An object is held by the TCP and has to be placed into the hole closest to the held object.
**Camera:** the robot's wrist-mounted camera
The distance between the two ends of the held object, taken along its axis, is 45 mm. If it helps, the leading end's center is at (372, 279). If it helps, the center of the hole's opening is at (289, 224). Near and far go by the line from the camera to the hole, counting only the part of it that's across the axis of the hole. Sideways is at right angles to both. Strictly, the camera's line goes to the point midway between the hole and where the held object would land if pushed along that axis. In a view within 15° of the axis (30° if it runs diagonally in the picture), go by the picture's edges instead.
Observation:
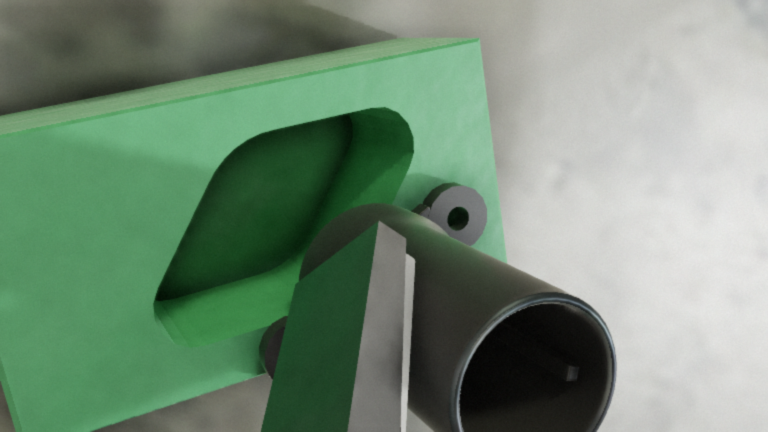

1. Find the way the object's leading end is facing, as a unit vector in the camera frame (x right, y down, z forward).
[-0.41, -0.20, 0.89]

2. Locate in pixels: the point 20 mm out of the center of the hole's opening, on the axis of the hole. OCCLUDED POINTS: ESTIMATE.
(340, 255)

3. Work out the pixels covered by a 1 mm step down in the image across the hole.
6.9

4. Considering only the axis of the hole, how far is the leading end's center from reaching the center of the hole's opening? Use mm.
1.3 mm

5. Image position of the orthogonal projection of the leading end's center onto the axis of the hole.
(292, 226)

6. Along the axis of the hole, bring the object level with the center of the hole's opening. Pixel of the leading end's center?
(369, 277)

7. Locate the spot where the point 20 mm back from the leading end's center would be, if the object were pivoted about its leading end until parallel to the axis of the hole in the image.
(433, 317)

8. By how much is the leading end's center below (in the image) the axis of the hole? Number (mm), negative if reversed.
0.5

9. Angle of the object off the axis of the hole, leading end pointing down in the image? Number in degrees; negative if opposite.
-1

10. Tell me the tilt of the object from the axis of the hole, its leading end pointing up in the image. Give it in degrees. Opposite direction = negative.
1

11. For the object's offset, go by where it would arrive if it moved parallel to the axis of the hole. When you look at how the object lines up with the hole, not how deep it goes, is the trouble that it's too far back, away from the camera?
Yes

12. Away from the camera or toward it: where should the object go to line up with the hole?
Toward it
